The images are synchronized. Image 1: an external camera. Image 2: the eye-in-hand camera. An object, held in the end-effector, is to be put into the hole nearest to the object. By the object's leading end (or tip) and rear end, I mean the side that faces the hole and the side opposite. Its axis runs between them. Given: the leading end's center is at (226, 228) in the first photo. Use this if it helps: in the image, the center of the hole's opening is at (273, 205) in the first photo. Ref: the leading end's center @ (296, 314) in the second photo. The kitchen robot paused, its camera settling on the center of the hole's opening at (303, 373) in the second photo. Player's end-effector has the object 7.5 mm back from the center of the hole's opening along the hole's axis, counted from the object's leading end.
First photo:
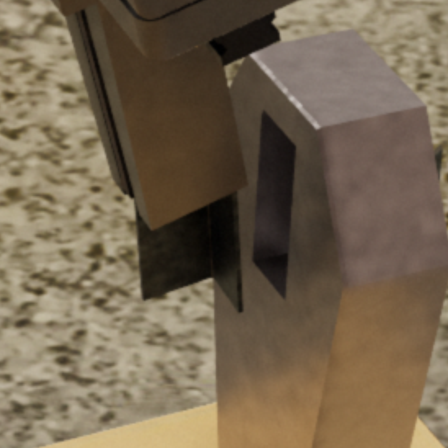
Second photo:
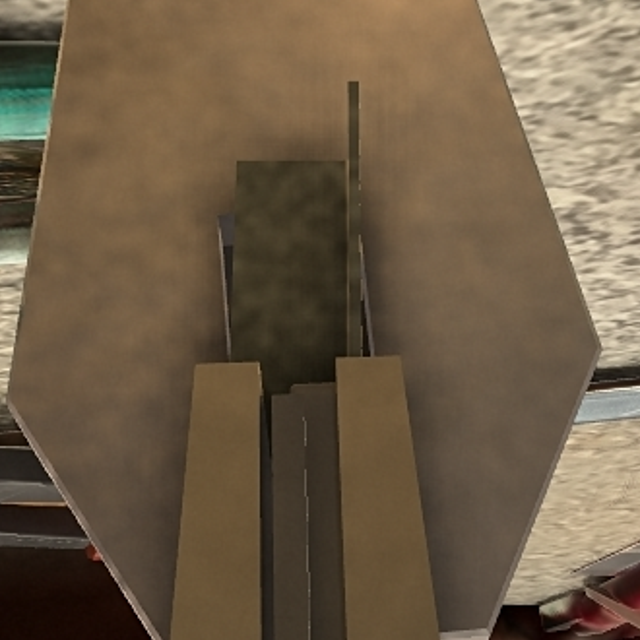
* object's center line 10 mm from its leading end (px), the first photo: (162, 250)
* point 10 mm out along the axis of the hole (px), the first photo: (210, 218)
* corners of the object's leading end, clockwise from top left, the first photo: (208, 144), (236, 183), (243, 311), (215, 272)
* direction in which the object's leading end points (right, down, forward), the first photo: [0.89, -0.32, 0.34]
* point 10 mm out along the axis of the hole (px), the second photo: (300, 333)
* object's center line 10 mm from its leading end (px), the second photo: (291, 249)
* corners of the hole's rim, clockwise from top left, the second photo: (217, 215), (356, 202), (397, 547), (244, 560)
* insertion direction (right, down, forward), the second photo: [0.06, 0.48, 0.87]
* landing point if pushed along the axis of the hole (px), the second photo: (298, 344)
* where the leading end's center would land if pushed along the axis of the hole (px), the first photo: (273, 218)
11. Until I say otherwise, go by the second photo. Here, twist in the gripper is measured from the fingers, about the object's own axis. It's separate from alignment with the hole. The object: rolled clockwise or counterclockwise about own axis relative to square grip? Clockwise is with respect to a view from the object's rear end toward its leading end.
clockwise
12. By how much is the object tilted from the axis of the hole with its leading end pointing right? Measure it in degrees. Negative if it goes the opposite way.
0
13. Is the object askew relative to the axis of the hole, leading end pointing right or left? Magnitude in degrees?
0°
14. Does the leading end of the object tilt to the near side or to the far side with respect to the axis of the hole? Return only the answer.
near side
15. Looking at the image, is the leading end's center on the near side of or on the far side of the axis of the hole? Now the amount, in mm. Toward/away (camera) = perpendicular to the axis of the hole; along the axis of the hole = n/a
2.2 mm to the far side
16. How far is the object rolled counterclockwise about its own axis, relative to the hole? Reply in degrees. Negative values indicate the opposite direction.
-6
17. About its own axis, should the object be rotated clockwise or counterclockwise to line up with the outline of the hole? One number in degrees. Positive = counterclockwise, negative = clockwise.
6
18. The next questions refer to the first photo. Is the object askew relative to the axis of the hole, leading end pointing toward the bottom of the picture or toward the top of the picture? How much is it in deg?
6° up
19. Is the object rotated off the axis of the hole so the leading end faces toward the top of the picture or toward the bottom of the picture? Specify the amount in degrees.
6° up
